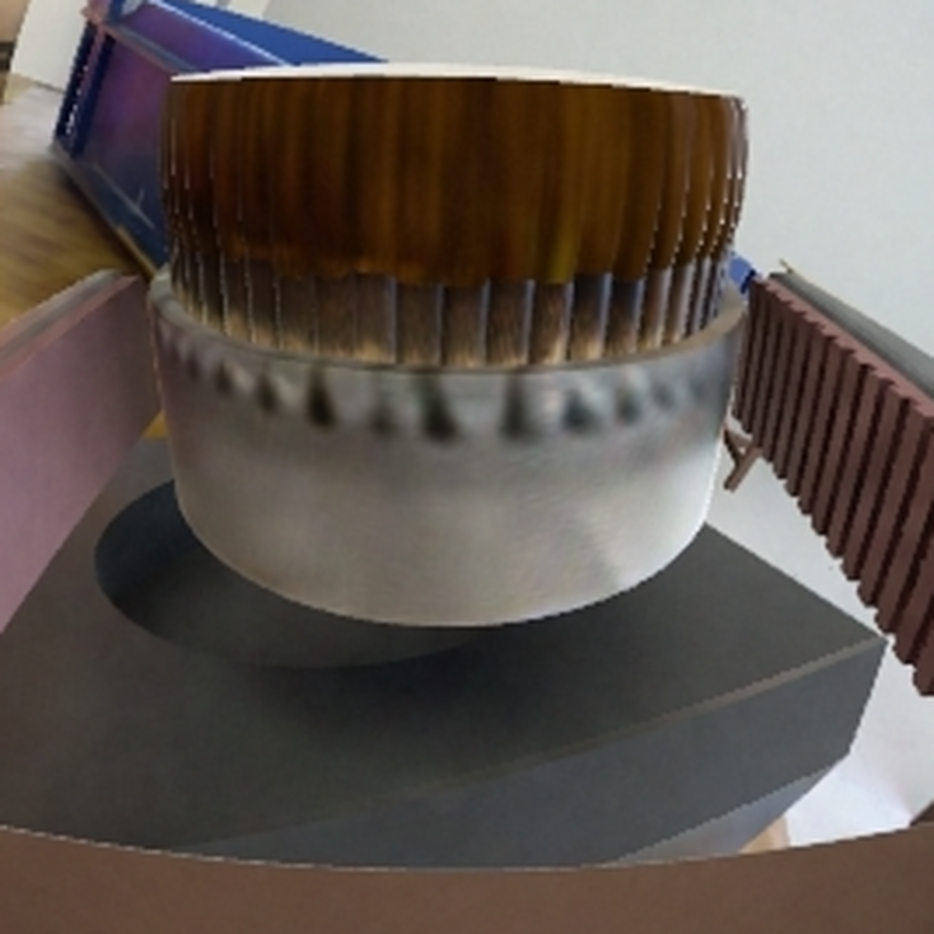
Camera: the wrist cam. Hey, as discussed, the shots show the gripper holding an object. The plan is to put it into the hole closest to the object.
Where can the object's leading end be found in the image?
(443, 450)

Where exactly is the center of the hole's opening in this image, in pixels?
(331, 529)

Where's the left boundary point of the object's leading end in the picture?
(182, 454)

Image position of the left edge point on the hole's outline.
(106, 526)

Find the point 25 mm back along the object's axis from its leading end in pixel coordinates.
(447, 295)

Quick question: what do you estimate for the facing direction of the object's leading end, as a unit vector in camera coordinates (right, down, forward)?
[-0.03, 0.86, 0.51]

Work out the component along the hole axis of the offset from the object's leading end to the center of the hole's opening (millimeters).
20

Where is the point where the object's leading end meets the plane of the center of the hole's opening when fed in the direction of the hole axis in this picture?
(439, 564)

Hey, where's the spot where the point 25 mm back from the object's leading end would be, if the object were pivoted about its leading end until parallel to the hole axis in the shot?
(448, 288)

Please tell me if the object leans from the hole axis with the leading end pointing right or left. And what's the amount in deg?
1° right

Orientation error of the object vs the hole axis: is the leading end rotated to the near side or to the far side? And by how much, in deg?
10° to the far side

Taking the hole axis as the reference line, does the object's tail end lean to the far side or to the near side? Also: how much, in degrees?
10° to the near side

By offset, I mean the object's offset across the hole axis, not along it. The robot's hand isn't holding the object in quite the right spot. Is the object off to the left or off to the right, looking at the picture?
It's off to the right.

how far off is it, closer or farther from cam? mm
closer, 13 mm

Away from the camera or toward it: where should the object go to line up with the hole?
Away from it
